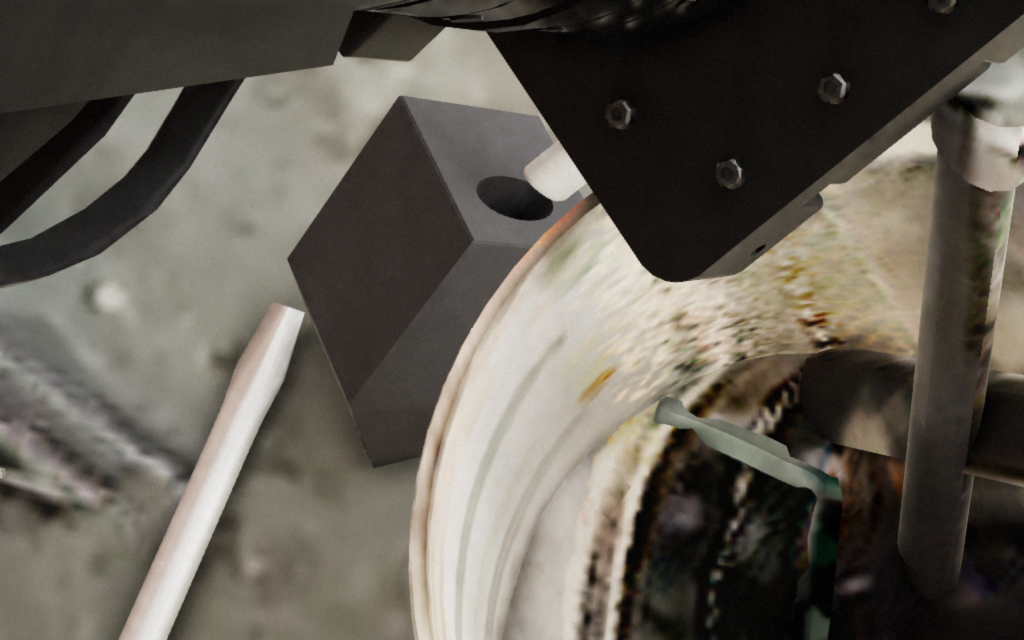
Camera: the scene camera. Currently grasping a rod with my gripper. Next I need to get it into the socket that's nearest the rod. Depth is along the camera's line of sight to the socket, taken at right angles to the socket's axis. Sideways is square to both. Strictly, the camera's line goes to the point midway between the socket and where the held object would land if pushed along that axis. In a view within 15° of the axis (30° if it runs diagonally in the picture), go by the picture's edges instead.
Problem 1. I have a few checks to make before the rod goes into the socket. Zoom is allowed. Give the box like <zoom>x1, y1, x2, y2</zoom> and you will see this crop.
<zoom>420, 130, 590, 300</zoom>
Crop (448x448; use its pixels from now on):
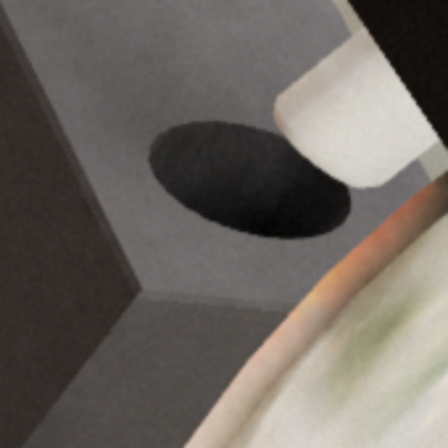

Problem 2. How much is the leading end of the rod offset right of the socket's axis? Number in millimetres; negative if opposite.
2

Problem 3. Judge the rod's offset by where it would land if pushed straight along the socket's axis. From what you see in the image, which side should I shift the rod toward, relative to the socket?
The left

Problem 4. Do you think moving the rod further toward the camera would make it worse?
Yes

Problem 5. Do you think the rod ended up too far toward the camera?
Yes

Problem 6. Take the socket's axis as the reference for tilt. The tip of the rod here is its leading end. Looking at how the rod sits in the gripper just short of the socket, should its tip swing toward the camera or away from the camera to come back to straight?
Its tip should swing 15° away from the camera.

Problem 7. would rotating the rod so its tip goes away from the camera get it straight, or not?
yes

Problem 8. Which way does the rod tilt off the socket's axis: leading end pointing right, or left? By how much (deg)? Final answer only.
left, 13°

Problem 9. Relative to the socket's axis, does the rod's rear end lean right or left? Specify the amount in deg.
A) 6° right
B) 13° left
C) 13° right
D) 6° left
C

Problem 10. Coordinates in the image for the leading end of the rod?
(321, 148)

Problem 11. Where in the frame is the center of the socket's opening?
(251, 179)

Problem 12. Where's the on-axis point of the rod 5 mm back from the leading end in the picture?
(378, 102)

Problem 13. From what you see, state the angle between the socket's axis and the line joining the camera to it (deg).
58°

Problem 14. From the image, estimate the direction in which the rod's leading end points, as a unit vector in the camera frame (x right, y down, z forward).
[-0.75, 0.58, 0.33]

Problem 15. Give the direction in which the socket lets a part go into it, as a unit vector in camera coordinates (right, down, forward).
[-0.51, 0.64, 0.57]

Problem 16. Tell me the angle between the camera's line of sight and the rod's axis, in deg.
74°

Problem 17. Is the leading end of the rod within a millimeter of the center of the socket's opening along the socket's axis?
no

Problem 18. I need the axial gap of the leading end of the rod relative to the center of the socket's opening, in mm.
7 mm

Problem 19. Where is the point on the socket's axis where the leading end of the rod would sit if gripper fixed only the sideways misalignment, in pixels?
(302, 112)

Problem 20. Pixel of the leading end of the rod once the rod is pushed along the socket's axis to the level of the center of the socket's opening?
(269, 215)
